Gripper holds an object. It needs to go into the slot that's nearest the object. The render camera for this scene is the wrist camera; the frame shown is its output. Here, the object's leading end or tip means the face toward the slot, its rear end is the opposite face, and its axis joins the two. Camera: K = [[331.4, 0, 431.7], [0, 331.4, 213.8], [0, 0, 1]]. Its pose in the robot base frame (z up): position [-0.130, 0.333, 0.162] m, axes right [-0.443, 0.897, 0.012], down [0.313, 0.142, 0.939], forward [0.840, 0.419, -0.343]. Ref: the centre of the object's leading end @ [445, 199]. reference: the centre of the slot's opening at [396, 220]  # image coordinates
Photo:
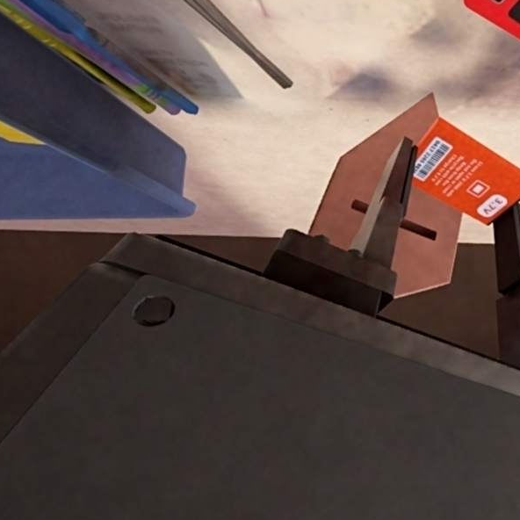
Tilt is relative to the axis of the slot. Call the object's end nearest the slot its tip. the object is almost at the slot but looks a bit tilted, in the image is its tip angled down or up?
its tip is angled down.
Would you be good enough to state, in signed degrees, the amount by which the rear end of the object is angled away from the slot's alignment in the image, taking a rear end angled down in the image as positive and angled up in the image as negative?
-15°
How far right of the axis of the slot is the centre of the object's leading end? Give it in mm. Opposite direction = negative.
9
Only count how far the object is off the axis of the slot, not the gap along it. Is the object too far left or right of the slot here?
right
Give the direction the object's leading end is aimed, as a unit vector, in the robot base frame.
[0.96, -0.12, 0.26]
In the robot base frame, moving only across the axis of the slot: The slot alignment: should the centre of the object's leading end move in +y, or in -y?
-y
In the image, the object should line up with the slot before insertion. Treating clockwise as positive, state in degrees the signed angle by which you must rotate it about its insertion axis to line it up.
-4°
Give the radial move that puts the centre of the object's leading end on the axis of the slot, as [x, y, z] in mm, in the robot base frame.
[0.0, -9.1, -1.2]
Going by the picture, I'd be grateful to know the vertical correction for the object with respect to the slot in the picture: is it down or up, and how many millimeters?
Up, 1 mm
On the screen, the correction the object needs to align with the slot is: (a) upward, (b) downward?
(a) upward
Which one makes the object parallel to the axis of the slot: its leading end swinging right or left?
right
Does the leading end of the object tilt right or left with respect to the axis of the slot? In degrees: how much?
7° left
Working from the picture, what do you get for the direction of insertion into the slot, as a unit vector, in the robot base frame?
[1.00, 0.00, 0.00]
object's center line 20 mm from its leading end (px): [470, 173]
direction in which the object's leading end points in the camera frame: [-0.53, 0.52, 0.67]
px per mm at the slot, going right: 1.7
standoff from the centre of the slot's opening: 42 mm
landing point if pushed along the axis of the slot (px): [410, 224]
